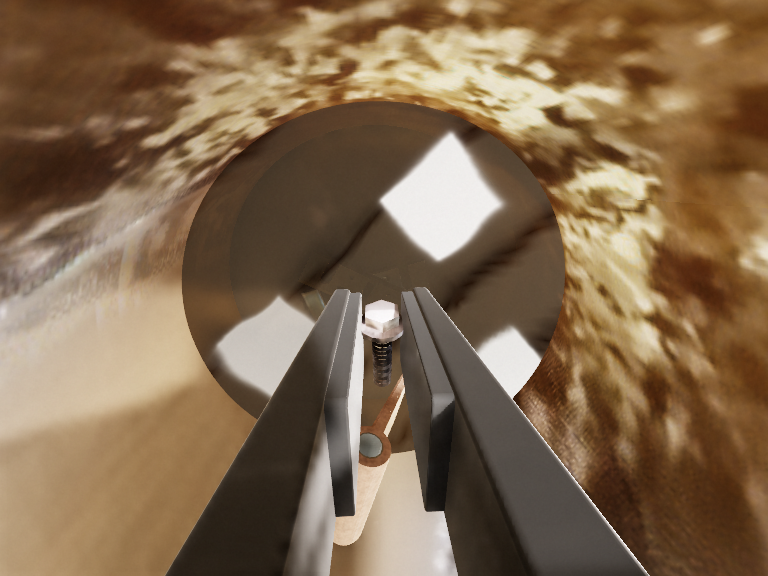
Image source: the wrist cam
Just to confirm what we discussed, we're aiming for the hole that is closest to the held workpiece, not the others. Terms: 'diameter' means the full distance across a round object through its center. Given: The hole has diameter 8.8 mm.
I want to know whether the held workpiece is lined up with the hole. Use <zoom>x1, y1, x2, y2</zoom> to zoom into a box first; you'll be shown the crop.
<zoom>280, 290, 480, 490</zoom>
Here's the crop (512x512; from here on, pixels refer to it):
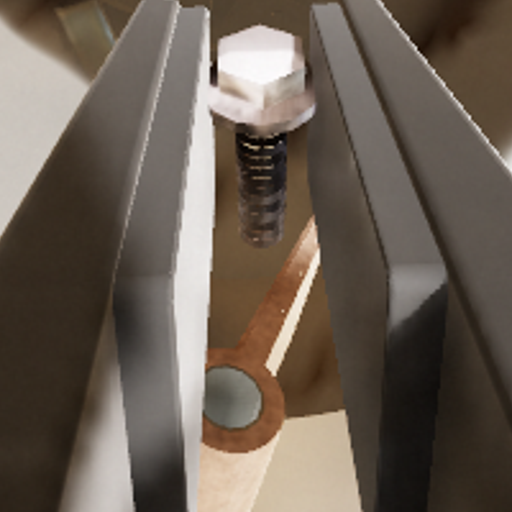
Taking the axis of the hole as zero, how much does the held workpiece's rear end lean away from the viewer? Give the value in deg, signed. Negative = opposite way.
-16
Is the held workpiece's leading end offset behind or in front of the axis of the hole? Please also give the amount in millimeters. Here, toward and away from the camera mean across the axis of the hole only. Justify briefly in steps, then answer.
Leading end at (261, 232), hole at (229, 396)
Gap along the axis ≈ 24.6 mm
Pushed straight in, it lands at (215, 377)
Its miss has a component of 12.1 px away from the viewer
Scale that way ≈ 6.52 px/mm
Offset = 12.1 / 6.52 = 1.9 mm
=> Behind, 1.9 mm
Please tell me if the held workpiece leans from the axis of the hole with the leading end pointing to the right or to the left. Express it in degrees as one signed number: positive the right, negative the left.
11
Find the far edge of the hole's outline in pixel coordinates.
(237, 369)
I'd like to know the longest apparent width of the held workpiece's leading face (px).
47 px
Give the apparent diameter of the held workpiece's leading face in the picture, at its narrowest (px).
38 px
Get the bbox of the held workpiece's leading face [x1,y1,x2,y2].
[238, 213, 285, 252]
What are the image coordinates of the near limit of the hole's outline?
(220, 425)
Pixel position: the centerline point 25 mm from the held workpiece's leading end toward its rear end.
(261, 73)
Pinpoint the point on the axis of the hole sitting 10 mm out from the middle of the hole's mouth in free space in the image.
(248, 340)
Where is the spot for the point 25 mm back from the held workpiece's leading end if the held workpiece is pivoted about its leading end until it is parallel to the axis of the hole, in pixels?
(319, 52)
